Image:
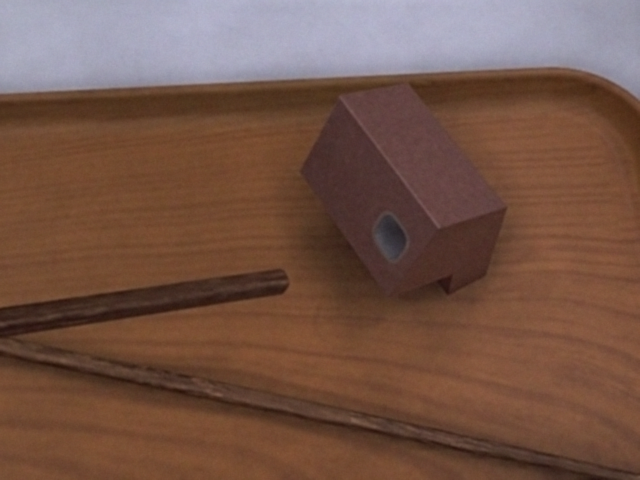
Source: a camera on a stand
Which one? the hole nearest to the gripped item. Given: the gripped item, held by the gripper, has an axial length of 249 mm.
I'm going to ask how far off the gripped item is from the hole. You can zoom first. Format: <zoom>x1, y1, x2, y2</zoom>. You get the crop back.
<zoom>140, 140, 460, 460</zoom>
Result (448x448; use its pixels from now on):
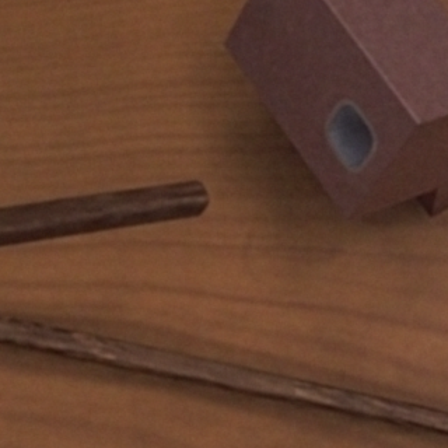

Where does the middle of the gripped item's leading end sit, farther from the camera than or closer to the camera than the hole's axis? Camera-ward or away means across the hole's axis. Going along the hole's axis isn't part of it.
Farther

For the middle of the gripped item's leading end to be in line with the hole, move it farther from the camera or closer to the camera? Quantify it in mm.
5 mm closer

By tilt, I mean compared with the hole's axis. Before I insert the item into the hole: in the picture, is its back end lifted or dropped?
Lifted

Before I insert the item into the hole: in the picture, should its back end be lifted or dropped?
Dropped

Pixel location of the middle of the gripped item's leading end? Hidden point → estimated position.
[200, 197]

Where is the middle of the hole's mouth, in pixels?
[350, 136]

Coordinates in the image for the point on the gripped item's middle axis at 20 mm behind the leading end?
[106, 211]

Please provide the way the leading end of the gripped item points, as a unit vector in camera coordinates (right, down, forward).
[0.82, -0.10, 0.57]

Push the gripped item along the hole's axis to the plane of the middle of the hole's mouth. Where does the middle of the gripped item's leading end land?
[337, 153]
